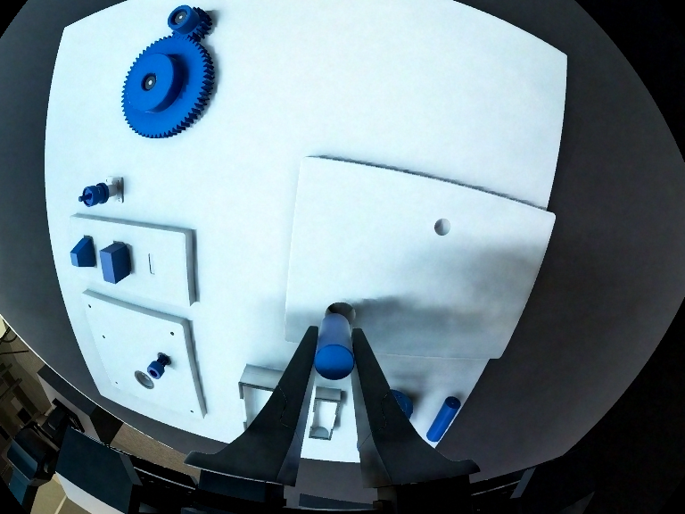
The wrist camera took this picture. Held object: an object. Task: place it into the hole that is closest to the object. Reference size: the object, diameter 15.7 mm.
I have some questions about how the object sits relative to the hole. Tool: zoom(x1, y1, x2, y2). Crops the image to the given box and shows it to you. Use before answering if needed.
zoom(280, 260, 430, 410)
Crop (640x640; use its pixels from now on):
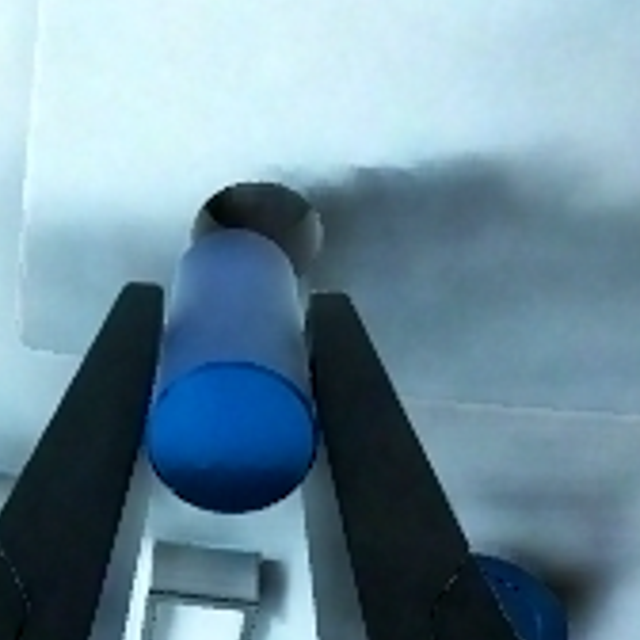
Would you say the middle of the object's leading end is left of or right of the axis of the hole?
Left
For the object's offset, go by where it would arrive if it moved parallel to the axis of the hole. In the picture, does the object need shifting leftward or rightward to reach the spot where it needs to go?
It needs shifting rightward.
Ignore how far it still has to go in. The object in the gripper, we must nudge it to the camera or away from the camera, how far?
To the camera, 5.0 mm.
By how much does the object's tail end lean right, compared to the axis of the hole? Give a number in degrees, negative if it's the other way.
1
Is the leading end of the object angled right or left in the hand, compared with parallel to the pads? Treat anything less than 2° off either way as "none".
none
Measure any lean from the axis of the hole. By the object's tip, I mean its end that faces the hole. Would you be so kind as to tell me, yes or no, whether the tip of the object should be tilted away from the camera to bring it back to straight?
No
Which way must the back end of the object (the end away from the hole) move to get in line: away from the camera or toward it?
Away from the camera
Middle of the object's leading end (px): (234, 286)
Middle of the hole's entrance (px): (257, 237)
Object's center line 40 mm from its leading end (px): (232, 404)
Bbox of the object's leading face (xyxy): [174, 227, 295, 342]
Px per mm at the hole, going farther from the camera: 6.4
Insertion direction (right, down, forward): [0.00, -0.34, 0.94]
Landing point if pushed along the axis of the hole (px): (235, 268)
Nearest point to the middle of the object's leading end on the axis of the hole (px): (256, 254)
